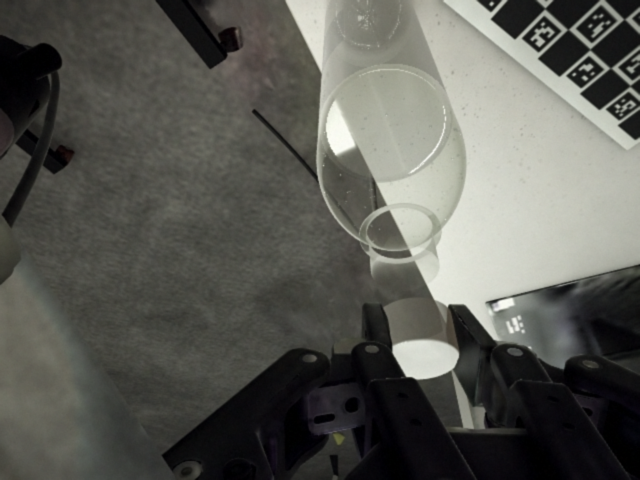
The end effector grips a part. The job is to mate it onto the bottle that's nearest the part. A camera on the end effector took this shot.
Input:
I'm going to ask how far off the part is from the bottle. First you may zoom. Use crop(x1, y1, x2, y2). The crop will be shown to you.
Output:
crop(260, 150, 550, 440)
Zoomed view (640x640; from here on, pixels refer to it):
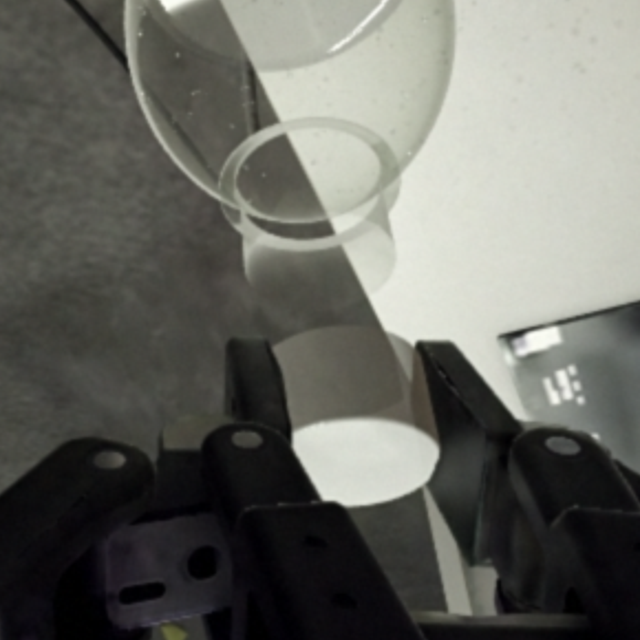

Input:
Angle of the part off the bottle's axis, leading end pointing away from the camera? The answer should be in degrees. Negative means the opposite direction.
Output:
-1

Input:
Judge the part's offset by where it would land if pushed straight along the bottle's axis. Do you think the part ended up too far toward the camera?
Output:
No

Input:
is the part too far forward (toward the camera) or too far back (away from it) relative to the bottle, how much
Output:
too far back, 19.6 mm
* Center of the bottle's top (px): [309, 192]
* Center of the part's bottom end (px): [337, 375]
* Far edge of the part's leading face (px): [344, 419]
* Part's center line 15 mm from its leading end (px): [348, 451]
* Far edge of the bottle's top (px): [318, 251]
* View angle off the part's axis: 57°
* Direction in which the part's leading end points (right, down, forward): [0.03, -0.71, 0.70]
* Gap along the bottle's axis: 26.9 mm
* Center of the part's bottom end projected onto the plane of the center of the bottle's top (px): [321, 261]
